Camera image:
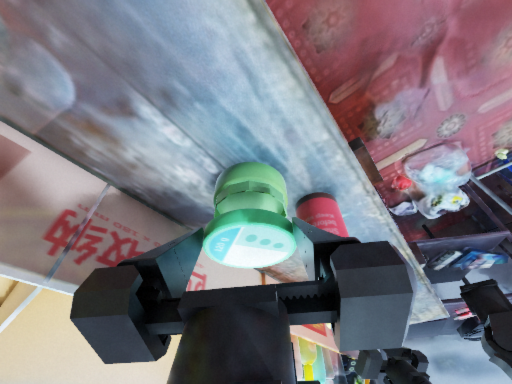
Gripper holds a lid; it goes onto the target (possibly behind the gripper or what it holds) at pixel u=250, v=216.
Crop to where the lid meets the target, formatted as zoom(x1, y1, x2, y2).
zoom(180, 170, 310, 300)
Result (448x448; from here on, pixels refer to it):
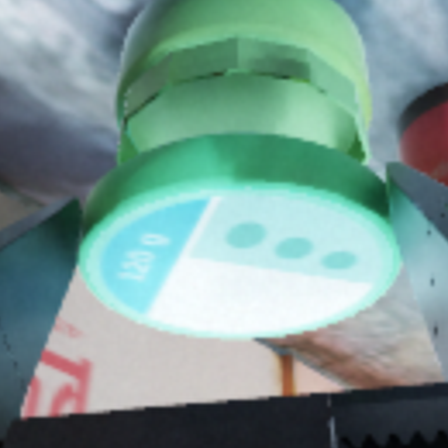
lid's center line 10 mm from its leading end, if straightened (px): (240, 253)
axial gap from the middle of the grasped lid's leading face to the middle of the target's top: 30.0 mm
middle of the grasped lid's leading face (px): (240, 222)
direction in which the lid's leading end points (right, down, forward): [-0.02, -0.74, 0.67]
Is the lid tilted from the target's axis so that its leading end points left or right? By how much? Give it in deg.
1 degree left
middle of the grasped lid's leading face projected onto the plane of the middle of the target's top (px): (241, 142)
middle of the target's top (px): (243, 159)
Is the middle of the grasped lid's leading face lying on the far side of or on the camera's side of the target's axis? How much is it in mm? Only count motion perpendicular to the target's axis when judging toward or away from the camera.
8.2 mm to the camera's side
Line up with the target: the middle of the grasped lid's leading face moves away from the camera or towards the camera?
away
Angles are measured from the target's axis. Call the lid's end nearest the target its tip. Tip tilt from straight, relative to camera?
3° toward the camera.
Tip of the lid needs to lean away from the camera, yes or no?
Yes
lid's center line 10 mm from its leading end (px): (240, 254)
